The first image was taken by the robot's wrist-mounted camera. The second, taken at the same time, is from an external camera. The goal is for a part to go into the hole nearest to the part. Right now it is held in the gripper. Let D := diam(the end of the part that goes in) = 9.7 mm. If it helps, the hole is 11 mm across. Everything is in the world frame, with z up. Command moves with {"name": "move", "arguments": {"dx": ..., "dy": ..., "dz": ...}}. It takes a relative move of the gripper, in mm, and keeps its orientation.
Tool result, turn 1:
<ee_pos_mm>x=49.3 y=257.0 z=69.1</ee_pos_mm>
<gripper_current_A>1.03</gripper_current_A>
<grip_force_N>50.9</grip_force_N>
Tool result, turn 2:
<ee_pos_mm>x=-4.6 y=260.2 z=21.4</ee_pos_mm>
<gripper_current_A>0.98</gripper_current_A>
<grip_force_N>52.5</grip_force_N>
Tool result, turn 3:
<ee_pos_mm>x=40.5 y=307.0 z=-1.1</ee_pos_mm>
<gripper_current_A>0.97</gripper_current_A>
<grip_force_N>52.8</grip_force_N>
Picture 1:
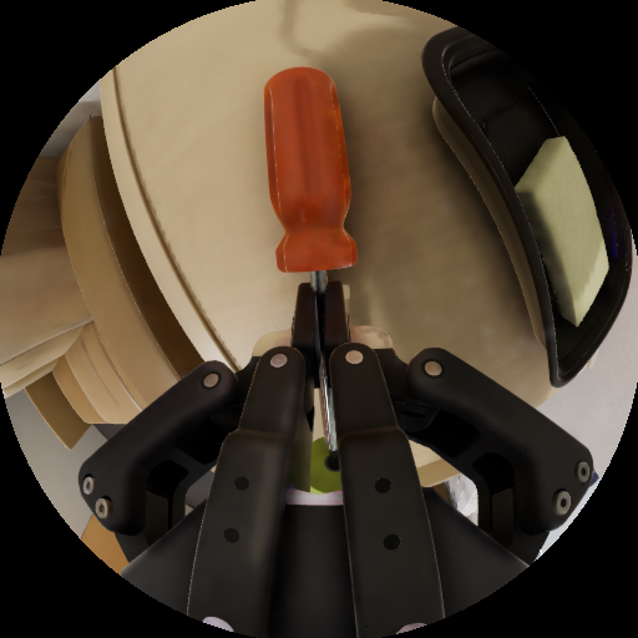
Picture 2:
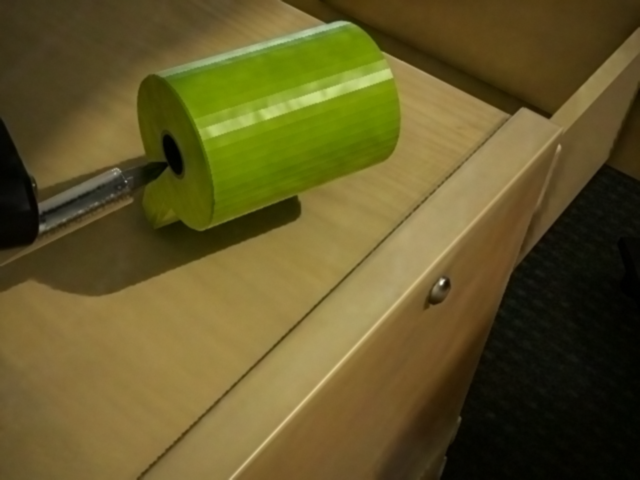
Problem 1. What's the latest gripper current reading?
0.97 A
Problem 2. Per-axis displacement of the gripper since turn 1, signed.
x=-8.8 y=50.0 z=-70.2
